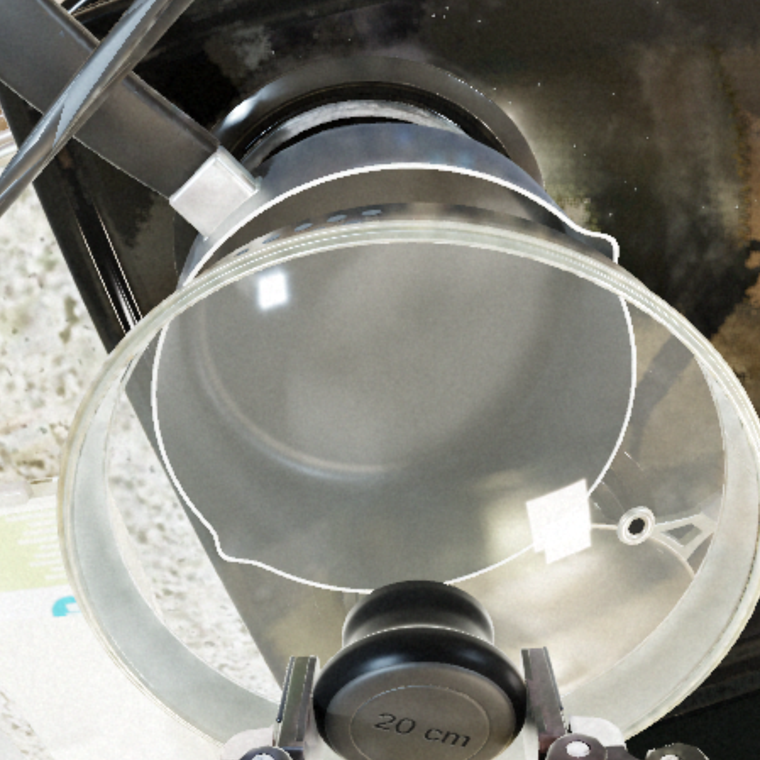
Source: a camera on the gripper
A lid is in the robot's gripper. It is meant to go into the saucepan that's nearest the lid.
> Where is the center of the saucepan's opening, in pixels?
(401, 410)
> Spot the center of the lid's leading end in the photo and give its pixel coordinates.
(415, 521)
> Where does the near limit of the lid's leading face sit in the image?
(343, 208)
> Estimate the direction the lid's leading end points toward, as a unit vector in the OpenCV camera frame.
[-0.03, -0.60, 0.80]
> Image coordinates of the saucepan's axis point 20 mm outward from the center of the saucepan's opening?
(407, 436)
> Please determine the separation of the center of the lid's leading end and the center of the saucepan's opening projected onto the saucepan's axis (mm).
94 mm
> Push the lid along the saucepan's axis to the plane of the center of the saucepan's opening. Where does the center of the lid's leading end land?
(382, 374)
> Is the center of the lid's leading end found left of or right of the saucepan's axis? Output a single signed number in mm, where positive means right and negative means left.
-4
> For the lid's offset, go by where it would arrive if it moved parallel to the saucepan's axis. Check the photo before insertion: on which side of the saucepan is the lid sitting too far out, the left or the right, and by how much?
The left, 4 mm
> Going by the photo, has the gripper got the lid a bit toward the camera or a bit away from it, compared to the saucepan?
A bit toward the camera, 18 mm.
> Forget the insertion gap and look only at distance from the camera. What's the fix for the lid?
Move it away from the camera.
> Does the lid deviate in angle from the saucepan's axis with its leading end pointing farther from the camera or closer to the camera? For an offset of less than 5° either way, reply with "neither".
neither
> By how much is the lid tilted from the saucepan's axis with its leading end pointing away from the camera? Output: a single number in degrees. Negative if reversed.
+3.7
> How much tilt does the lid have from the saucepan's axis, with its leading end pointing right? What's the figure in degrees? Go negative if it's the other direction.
+6.7
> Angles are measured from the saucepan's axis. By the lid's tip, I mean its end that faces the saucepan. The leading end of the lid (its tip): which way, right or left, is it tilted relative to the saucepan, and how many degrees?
Right, 6.7°
